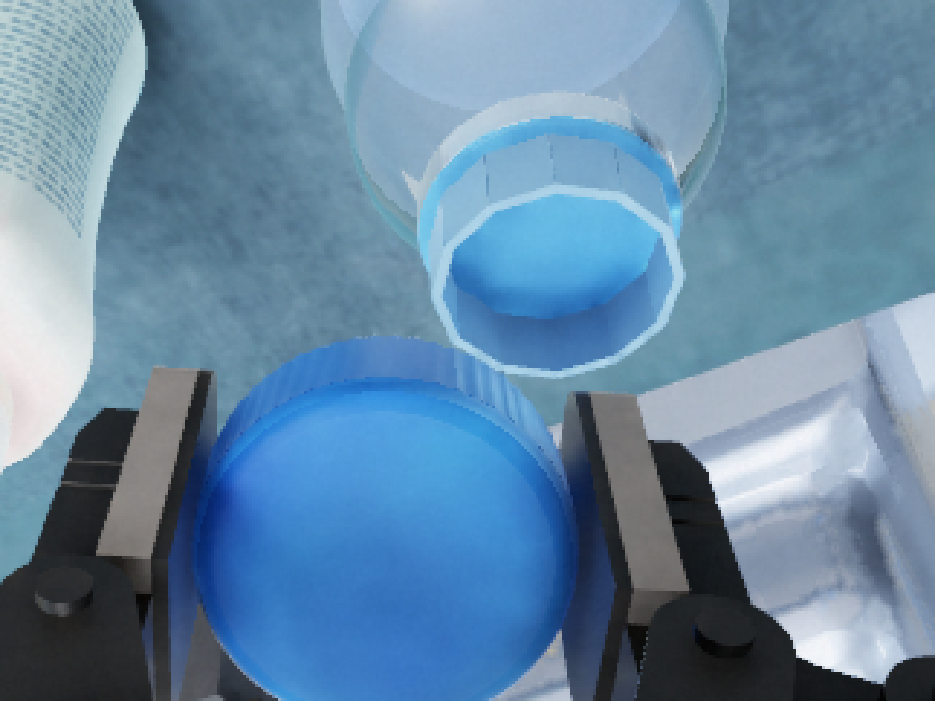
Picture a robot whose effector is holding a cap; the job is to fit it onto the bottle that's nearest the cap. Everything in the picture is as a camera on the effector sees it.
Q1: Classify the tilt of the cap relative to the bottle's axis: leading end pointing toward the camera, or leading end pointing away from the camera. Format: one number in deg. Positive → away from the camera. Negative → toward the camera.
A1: +24
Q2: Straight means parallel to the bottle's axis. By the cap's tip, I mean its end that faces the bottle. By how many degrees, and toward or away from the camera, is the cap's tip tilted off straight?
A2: 24 degrees, away from the camera.
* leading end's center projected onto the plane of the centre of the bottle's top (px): (381, 233)
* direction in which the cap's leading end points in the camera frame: [0.06, -0.36, 0.93]
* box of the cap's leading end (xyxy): [203, 334, 566, 666]
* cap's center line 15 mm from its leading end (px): (384, 568)
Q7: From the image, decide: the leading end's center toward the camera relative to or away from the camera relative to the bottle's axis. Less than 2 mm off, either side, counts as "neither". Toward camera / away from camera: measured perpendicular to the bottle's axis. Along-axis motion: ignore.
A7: toward
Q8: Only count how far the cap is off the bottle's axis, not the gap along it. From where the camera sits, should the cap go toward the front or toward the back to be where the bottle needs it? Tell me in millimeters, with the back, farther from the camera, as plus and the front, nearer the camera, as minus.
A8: +12 mm
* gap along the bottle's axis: 49 mm
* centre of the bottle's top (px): (556, 286)
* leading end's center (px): (384, 507)
